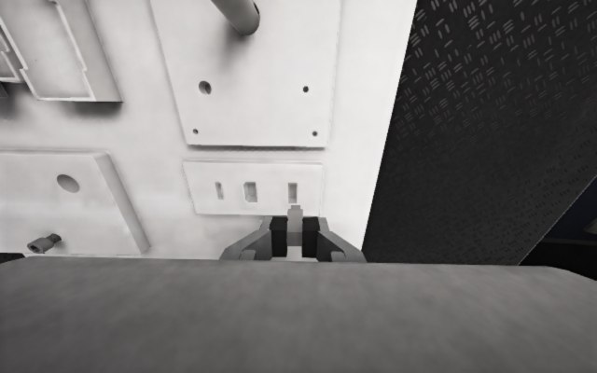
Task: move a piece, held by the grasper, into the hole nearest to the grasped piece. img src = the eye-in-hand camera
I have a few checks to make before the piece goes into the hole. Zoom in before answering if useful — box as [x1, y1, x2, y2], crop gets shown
[240, 180, 340, 280]
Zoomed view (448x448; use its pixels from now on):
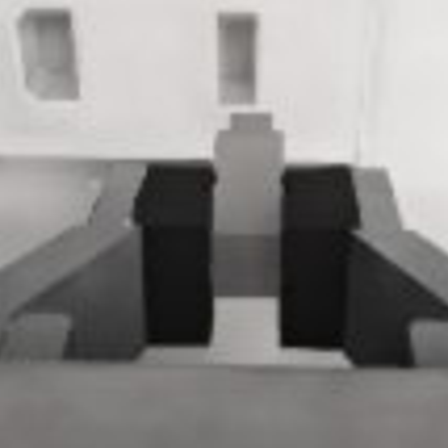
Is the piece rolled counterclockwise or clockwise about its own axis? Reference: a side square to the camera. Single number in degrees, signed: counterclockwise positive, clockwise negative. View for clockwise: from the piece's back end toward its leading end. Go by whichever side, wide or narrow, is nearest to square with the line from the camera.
2
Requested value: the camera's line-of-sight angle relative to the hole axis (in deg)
28 degrees
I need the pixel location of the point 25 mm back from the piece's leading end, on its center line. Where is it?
(246, 263)
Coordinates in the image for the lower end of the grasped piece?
(251, 165)
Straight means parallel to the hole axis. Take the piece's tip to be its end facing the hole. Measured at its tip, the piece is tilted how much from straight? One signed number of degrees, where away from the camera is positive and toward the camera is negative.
+6°
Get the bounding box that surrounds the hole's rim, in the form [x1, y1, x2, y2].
[216, 12, 257, 106]
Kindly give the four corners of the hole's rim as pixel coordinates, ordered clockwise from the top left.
(216, 12), (257, 13), (256, 106), (217, 105)
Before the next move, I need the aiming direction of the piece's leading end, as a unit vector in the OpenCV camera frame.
[0.01, -0.33, 0.94]
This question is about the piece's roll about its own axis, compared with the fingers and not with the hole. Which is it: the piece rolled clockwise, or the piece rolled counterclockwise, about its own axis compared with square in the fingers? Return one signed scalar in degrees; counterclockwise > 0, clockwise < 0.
0
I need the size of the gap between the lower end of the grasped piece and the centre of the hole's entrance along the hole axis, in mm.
35.3 mm
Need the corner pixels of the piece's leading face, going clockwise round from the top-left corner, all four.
(230, 112), (272, 113), (271, 216), (230, 216)
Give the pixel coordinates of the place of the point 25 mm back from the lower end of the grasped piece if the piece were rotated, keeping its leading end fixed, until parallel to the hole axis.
(246, 280)
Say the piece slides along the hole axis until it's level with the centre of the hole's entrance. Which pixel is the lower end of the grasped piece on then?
(255, 61)
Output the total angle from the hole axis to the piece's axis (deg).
6 degrees
